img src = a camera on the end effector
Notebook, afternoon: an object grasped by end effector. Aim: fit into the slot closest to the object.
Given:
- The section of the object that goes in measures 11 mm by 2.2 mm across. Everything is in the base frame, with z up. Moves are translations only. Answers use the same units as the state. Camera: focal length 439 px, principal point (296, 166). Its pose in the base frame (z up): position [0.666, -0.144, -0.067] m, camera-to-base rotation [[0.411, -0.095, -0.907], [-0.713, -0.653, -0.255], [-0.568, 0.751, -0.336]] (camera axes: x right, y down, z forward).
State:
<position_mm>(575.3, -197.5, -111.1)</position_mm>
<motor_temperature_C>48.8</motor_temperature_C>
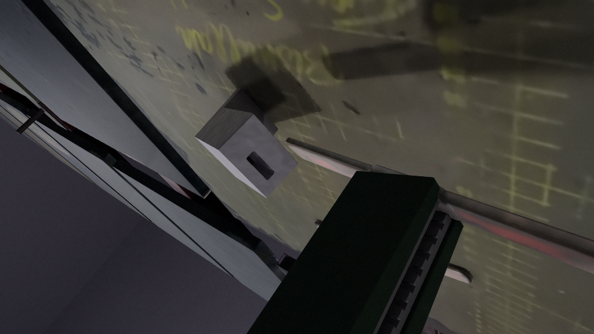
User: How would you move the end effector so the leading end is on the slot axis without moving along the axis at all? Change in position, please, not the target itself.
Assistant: (-2.8, -3.8, 10.5)
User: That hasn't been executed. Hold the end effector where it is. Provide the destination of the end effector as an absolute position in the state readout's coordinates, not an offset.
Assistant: (575.3, -197.5, -111.1)
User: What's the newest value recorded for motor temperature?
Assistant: 48.8 C
